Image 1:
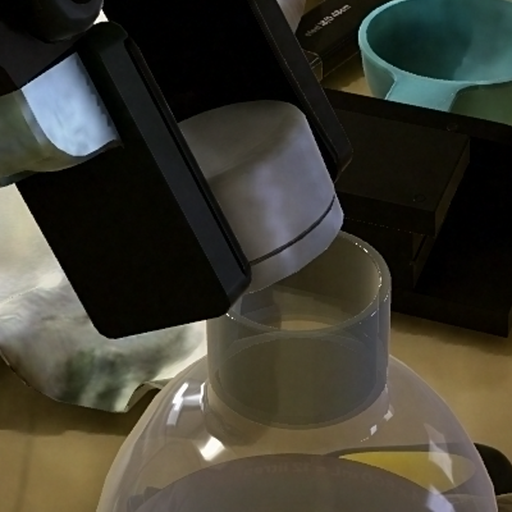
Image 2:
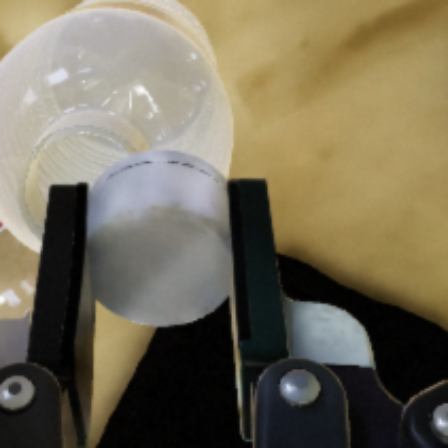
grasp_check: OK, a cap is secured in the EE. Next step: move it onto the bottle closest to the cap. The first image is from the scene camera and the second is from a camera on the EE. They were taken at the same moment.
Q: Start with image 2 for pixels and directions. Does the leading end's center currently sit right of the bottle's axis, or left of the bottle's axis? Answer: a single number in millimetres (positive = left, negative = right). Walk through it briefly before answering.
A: Leading end at (161, 210), bottle at (83, 191)
Gap along the axis ≈ 14.6 mm
Pushed straight on, it lands at (163, 189)
Its miss has a component of 79.9 px right
Scale that way ≈ 5.18 px/mm
Offset = 79.9 / 5.18 = 15.4 mm
So: -15.4

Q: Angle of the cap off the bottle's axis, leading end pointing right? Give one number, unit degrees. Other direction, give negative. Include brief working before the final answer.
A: Leading end at (161, 210)
10 mm back along its center line: (160, 247)
If it were straight, that would be at (160, 226)
The difference has a component of 0.2 px left
At about 5.98 px/mm, that's 0.2 / 5.98 = 0.0 mm
Its back end leans asin(0.0 / 10) = 0° that way
So: 0

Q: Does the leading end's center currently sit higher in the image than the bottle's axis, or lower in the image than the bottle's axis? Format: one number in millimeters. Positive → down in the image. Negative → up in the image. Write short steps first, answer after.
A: Leading end at (161, 210), bottle at (83, 191)
Gap along the axis ≈ 14.6 mm
Pushed straight on, it lands at (163, 189)
Its miss has a component of 2.2 px up in the image
Scale that way ≈ 5.14 px/mm
Offset = 2.2 / 5.14 = 0.4 mm
So: -0.4

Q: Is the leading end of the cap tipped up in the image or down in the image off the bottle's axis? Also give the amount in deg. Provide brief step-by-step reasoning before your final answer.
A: Leading end at (161, 210)
10 mm back along its center line: (160, 247)
If it were straight, that would be at (160, 226)
The difference has a component of 22.4 px down in the image
At about 5.9 px/mm, that's 22.4 / 5.9 = 3.8 mm
Its back end leans asin(3.8 / 10) = 22° that way, so its leading end points up in the image
So: Up, 22 degrees

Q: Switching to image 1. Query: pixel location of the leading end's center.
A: (247, 249)

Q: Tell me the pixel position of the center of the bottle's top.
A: (298, 276)

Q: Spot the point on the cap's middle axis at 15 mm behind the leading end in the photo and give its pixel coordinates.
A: (206, 146)

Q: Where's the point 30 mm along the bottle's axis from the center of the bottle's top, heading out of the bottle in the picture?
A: (299, 89)

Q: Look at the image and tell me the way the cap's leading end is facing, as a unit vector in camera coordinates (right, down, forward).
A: [0.34, 0.90, 0.28]

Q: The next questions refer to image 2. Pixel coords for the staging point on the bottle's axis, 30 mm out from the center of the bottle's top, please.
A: (64, 238)

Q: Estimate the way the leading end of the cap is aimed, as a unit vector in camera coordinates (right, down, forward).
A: [0.03, -0.42, 0.91]

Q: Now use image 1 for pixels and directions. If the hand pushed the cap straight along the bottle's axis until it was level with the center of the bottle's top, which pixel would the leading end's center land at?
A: (248, 340)

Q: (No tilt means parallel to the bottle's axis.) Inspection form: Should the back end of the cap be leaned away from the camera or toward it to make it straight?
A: The back end should be leaned 11° toward the camera.

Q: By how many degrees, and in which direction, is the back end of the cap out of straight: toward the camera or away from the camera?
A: 11°, away from the camera
